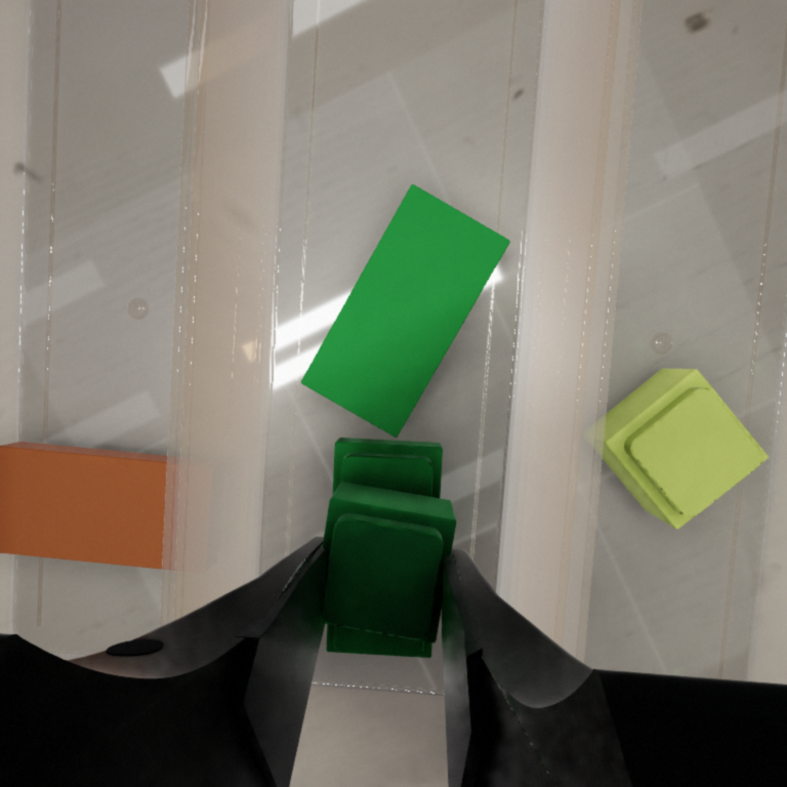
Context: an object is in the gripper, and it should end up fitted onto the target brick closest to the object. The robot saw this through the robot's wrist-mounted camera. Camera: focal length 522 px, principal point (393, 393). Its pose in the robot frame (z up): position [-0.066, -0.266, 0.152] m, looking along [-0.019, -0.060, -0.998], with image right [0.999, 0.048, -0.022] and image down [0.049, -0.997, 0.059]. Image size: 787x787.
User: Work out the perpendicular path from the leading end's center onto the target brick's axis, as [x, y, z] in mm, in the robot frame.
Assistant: [-1.1, -4.2, 0.0]
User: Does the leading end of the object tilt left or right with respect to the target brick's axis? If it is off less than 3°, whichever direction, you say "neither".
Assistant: neither
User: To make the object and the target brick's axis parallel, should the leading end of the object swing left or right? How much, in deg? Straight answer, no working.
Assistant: Left, 1.2°
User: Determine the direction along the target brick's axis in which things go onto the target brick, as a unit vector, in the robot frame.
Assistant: [0.00, 0.00, -1.00]
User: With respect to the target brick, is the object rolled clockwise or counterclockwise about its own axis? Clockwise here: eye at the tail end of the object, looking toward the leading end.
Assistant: Clockwise
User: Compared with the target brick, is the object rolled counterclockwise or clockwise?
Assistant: Clockwise
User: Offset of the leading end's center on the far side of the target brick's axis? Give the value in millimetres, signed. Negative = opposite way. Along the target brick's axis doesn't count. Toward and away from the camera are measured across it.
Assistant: -4.2
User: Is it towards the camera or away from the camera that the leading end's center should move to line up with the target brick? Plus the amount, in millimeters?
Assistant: Away, 4.2 mm
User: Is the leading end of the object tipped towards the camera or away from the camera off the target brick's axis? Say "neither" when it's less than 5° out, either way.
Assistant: neither
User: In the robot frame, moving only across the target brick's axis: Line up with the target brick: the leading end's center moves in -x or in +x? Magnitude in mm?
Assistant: -x, 1.1 mm
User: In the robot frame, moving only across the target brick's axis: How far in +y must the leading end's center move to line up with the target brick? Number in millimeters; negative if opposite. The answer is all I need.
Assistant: -4.2
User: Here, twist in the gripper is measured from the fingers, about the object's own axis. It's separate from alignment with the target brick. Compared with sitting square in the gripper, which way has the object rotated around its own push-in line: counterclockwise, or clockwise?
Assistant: It has rotated clockwise, by 7.2 degrees.
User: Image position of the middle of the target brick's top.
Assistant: (382, 557)
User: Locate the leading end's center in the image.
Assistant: (387, 545)
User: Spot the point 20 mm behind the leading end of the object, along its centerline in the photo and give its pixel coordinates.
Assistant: (382, 573)
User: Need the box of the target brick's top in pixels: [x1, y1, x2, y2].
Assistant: [332, 454, 434, 658]
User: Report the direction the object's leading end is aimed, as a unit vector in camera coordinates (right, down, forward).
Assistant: [0.04, -0.06, 1.00]
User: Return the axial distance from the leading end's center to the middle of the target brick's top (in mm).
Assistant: 1.3 mm
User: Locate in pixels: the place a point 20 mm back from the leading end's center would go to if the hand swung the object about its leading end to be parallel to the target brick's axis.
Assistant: (384, 573)
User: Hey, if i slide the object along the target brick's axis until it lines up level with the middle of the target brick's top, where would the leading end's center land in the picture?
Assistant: (387, 543)
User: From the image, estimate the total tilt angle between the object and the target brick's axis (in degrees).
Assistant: 1.2°
